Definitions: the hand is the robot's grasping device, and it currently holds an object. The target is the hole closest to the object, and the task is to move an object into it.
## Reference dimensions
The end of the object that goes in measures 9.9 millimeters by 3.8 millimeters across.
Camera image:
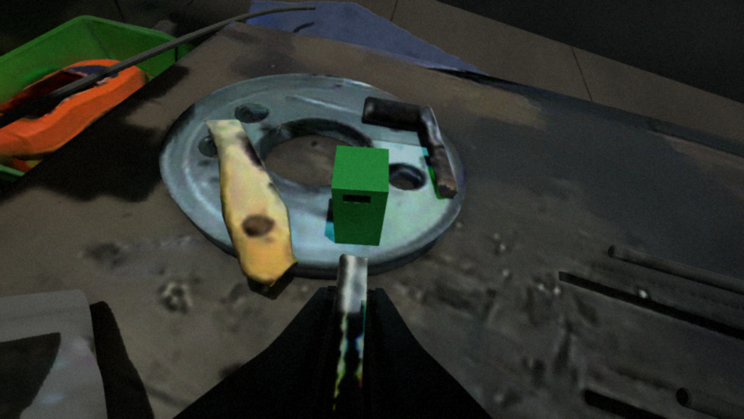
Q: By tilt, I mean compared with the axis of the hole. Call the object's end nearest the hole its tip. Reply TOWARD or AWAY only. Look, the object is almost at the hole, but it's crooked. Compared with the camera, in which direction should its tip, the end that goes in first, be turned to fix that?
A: AWAY

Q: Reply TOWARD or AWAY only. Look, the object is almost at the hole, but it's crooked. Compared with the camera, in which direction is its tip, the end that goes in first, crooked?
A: TOWARD

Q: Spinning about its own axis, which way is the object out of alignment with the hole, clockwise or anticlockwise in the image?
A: It's out clockwise.

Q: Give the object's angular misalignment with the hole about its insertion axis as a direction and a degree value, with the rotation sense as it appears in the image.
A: clockwise 20 deg

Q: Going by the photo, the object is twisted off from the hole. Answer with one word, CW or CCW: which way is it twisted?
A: CW

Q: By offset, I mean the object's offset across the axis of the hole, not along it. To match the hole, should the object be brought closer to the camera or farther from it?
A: Farther

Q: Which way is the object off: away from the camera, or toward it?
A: toward

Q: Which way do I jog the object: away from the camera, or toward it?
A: away
